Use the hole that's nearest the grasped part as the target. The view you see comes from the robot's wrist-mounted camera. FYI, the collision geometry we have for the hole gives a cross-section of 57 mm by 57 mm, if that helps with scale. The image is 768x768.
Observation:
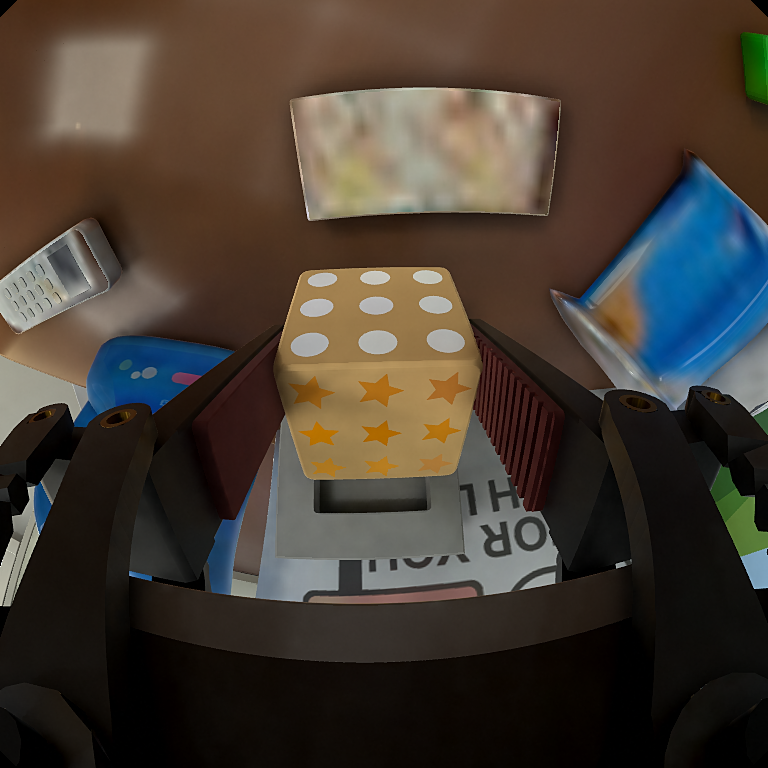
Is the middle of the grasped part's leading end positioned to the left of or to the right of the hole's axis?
right
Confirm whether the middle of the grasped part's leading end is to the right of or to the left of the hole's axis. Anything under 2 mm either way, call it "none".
right
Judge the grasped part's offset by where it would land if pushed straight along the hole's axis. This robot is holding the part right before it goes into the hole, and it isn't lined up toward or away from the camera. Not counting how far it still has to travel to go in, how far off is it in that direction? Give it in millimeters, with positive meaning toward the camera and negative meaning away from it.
-4.8 mm
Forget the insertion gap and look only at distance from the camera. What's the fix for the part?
Move it toward the camera.
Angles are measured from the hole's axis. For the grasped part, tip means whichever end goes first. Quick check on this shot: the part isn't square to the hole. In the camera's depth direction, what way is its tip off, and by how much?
Toward the camera, 19°
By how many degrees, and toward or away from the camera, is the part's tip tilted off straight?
19 degrees, toward the camera.
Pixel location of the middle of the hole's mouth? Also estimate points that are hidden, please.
[370, 456]
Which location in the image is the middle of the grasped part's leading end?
[378, 421]
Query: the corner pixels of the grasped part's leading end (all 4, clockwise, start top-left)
[317, 377], [436, 374], [455, 476], [305, 481]
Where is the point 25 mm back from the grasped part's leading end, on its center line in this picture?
[377, 378]
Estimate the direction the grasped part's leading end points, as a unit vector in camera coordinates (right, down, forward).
[0.00, 0.71, 0.70]
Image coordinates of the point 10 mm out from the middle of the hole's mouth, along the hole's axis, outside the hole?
[370, 450]
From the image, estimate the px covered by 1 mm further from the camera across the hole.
1.9
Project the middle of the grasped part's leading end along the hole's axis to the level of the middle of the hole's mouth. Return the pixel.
[379, 446]
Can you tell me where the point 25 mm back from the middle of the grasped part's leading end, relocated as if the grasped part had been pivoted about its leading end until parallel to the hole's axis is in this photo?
[377, 396]
